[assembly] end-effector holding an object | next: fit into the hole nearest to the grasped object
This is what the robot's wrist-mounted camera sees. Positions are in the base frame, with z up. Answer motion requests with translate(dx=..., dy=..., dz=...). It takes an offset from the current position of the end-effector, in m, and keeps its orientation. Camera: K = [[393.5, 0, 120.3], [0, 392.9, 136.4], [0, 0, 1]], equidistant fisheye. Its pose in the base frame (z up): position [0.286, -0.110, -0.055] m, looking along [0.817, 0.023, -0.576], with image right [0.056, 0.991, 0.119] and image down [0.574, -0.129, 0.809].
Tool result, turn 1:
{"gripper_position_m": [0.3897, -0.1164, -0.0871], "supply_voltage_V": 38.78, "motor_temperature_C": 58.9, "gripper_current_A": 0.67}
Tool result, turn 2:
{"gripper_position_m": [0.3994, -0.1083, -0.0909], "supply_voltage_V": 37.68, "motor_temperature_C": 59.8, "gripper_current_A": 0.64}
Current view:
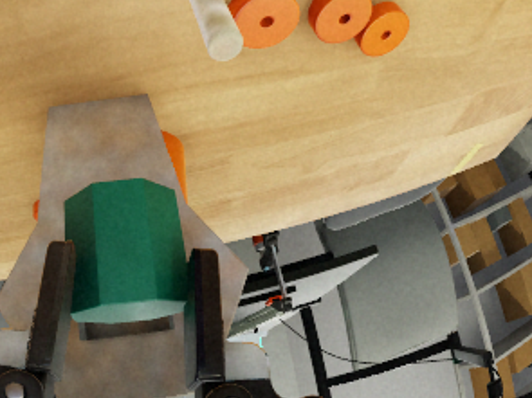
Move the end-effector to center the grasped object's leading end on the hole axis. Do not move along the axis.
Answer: translate(dx=0.0000, dy=-0.0039, dz=0.0003)
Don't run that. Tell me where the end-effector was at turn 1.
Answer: [0.3897, -0.1164, -0.0871]
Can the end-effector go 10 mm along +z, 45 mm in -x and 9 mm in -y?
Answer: translate(dx=-0.0450, dy=-0.0090, dz=0.0100)
